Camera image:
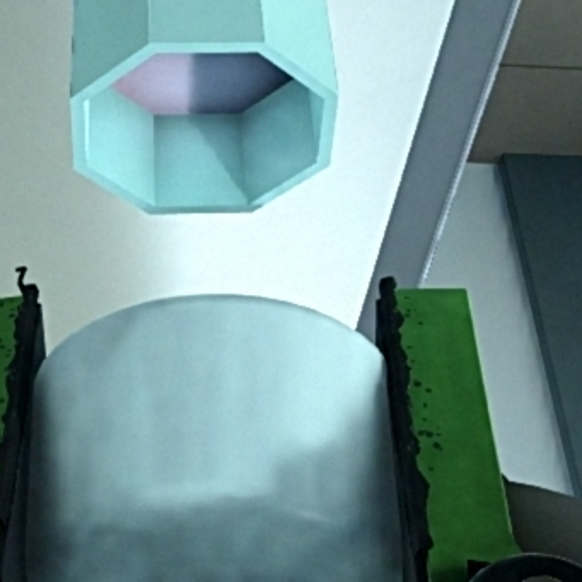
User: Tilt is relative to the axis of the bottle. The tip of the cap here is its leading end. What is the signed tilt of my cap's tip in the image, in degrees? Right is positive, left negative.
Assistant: 2°
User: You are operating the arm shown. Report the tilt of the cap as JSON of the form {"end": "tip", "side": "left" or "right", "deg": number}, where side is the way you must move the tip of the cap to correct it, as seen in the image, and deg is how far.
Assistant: {"end": "tip", "side": "left", "deg": 2}
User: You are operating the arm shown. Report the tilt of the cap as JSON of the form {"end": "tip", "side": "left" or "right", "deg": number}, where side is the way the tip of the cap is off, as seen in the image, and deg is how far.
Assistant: {"end": "tip", "side": "right", "deg": 2}
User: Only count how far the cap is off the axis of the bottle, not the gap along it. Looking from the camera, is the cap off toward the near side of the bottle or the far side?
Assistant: Far side
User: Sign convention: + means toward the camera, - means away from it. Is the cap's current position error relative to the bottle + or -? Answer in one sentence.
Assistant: The error is -.
